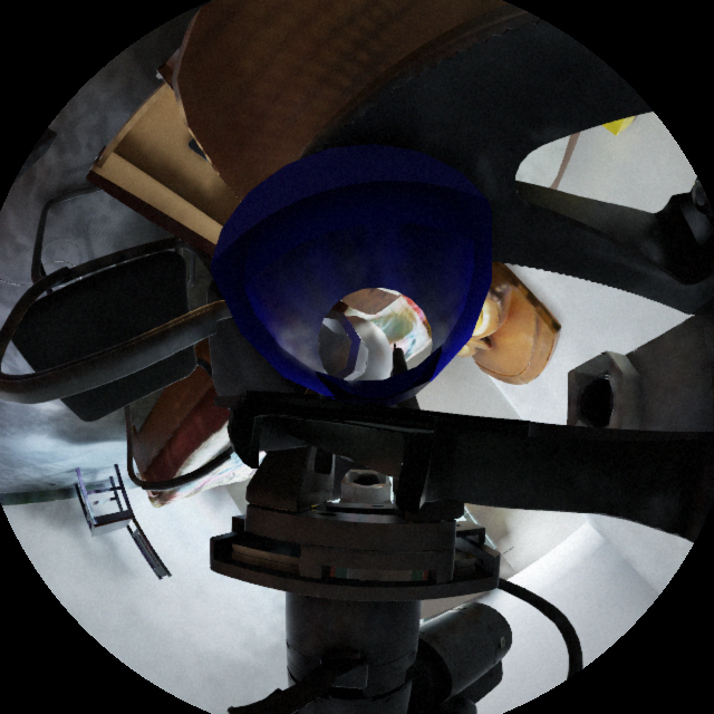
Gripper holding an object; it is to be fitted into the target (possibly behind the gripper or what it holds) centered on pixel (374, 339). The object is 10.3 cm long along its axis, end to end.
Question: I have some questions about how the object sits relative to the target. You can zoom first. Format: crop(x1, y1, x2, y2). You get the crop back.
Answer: crop(110, 170, 520, 580)
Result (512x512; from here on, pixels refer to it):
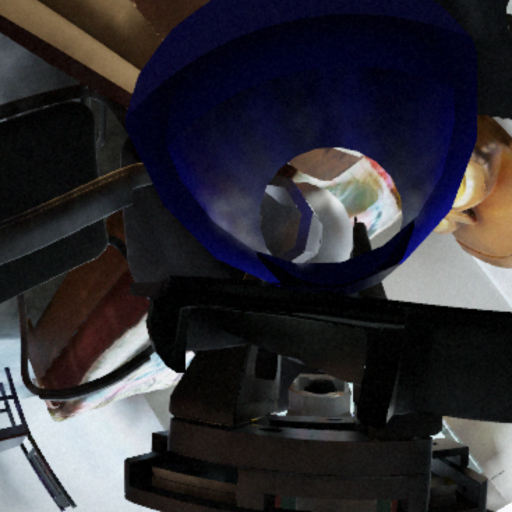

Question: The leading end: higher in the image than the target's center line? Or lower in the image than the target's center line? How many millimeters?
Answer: 1.1 mm higher

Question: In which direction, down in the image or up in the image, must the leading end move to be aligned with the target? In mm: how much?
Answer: 1.1 mm down

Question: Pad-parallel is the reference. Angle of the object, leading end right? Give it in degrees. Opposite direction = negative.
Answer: -1

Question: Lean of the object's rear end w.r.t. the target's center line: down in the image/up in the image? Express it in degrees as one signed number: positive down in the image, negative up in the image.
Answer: -9

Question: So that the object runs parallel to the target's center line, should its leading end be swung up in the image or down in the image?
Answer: up

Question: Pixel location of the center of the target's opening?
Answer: (329, 212)

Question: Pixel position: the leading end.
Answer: (260, 222)

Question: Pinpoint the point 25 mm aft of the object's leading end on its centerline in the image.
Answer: (292, 234)

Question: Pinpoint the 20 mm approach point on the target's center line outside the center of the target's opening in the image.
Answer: (336, 246)

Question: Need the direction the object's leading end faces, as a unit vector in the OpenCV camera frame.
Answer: [-0.12, -0.07, -0.99]

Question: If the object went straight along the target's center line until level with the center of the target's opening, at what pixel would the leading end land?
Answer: (244, 206)

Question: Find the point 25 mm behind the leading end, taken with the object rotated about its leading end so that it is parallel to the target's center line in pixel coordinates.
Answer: (292, 252)
